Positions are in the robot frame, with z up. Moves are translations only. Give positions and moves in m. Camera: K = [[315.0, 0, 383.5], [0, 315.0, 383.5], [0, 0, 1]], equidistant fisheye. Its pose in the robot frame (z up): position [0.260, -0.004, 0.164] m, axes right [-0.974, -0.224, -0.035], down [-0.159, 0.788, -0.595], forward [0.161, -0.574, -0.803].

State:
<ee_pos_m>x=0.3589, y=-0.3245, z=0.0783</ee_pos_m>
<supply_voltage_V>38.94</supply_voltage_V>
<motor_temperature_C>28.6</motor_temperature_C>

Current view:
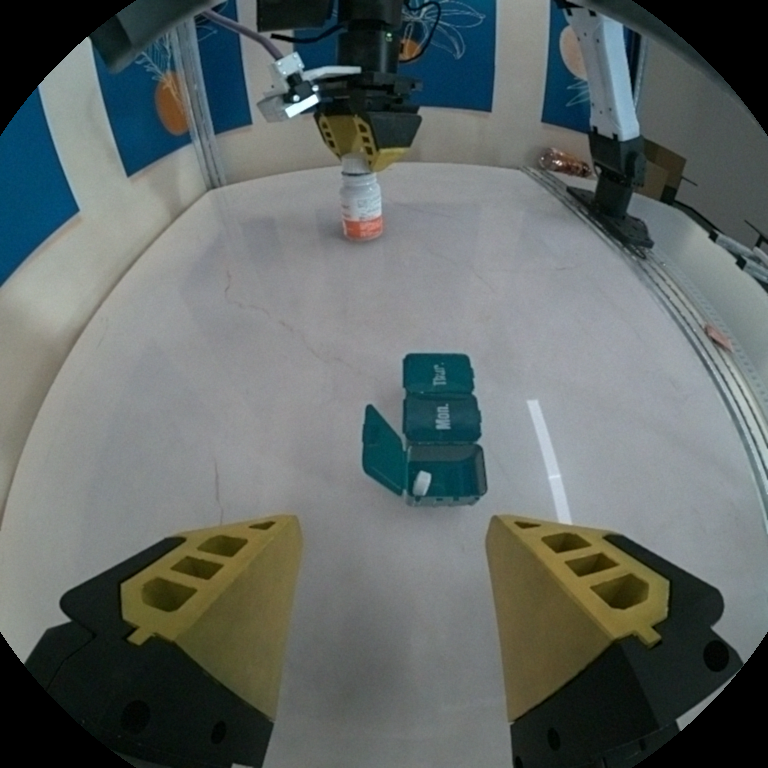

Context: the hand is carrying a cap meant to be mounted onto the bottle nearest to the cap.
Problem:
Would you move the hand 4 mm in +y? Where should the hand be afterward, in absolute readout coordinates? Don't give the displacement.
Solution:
x=0.3589, y=-0.3205, z=0.0783
